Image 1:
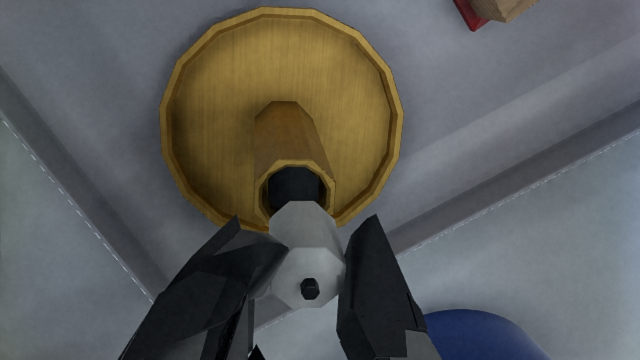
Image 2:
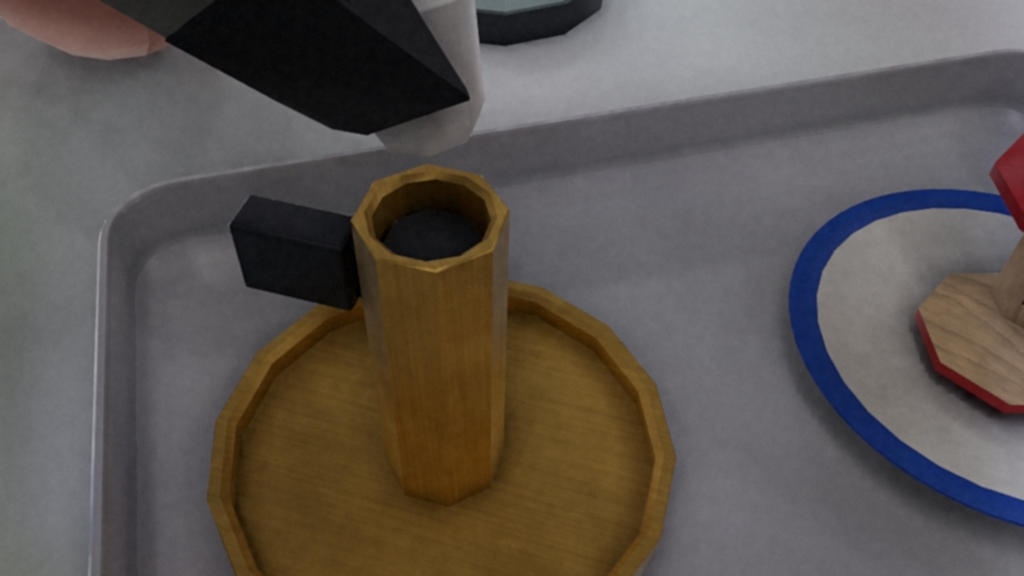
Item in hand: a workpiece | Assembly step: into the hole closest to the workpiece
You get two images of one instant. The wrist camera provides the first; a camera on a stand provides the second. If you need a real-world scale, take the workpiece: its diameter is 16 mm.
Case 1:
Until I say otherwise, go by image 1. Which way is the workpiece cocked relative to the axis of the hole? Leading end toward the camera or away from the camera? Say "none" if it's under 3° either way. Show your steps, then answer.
If it were straight, the workpiece would be seen about 27° from end-on
It's seen about 32° from end-on
Its rear end leans 32 - 27 = 5° away from the camera, so its leading end points toward the camera
Final answer: Toward
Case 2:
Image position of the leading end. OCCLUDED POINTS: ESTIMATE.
(300, 225)
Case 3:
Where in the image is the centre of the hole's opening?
(294, 198)
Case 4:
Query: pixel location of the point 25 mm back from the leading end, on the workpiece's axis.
(309, 287)
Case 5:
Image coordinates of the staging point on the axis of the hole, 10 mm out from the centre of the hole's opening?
(297, 213)
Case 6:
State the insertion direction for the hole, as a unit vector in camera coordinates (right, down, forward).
[-0.11, -0.37, 0.92]
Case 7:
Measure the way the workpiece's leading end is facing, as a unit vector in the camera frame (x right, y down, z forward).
[-0.11, -0.45, 0.89]
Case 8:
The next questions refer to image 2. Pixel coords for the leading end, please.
(426, 125)
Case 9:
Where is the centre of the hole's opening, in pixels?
(431, 213)
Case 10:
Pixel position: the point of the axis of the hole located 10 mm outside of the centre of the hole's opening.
(428, 164)
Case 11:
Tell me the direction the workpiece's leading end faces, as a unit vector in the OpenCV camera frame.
[0.06, 0.69, 0.72]
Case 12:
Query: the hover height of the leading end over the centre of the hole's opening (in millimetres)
17.5 mm
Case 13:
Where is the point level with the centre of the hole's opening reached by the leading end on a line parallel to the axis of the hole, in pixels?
(431, 215)
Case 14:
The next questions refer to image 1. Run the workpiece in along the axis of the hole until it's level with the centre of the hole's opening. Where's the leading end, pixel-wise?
(295, 197)
